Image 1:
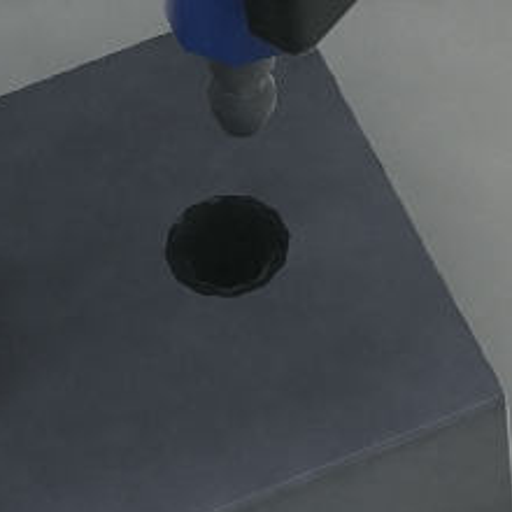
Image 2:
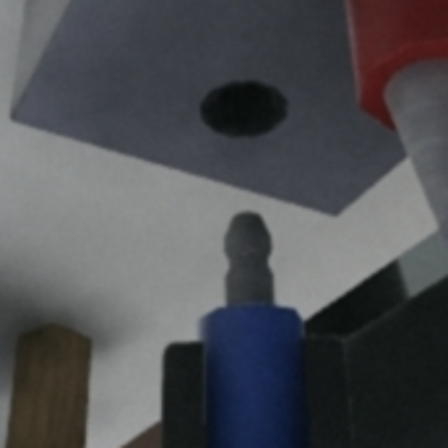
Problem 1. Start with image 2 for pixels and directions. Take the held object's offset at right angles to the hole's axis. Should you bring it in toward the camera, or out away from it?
In toward the camera
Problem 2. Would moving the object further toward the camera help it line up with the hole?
Yes
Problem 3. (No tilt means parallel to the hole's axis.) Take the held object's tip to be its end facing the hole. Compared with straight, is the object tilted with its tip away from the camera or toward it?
It's tilted with its tip toward the camera.
